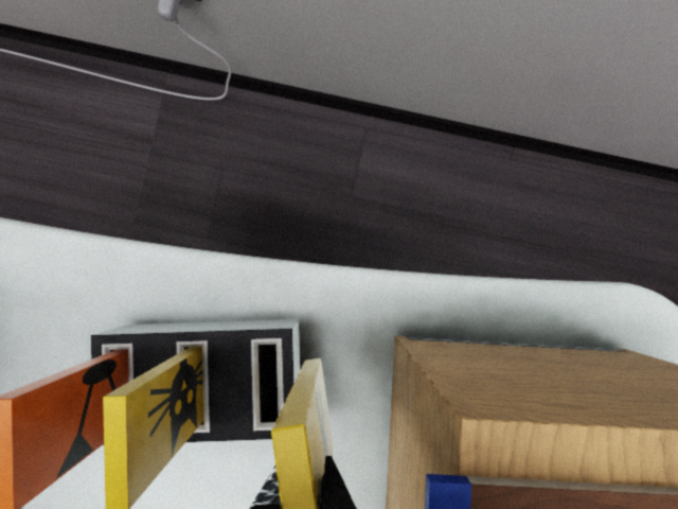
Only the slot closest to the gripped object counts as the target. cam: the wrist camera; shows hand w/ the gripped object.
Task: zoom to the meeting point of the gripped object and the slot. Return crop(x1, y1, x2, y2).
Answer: crop(190, 239, 460, 509)
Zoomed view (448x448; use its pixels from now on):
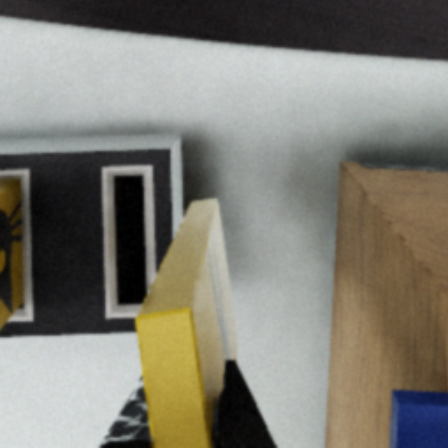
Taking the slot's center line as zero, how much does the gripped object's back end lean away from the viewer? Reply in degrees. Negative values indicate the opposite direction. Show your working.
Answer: If it were straight, the gripped object would be seen about 18° from end-on
It's seen about 14° from end-on
Its back end leans 18 - 14 = 4° toward the viewer, so its leading end points away from the viewer
Answer: -4
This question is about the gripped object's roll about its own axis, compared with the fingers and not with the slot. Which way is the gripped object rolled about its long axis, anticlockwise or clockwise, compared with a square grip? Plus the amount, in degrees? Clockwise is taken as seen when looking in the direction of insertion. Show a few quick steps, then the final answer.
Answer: Across its leading end, its midline runs from (200, 269) to (227, 265)
Square in the fingers, that would run from (199, 268) to (227, 267)
So it's rolled about 7° anticlockwise
Answer: anticlockwise, 7°
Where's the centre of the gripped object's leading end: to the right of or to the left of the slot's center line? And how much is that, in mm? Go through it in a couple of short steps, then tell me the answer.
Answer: Leading end at (213, 267), slot at (129, 241)
Gap along the axis ≈ 16.0 mm
Pushed straight in, it lands at (216, 248)
Its miss has a component of 84.5 px to the right
Scale that way ≈ 3.64 px/mm
Offset = 84.5 / 3.64 = 23.2 mm
Answer: right, 23.2 mm
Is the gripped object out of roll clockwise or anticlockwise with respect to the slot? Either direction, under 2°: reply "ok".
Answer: anticlockwise
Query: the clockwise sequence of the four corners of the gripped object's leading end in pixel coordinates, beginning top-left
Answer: (190, 201), (217, 197), (237, 334), (210, 339)
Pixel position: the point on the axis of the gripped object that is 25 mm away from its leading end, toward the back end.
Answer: (209, 296)
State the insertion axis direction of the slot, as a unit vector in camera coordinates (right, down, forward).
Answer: [-0.01, 0.02, 1.00]
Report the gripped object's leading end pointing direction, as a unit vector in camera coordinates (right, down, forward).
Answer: [-0.01, 0.10, 0.99]
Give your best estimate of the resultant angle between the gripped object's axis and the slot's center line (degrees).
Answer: 5°
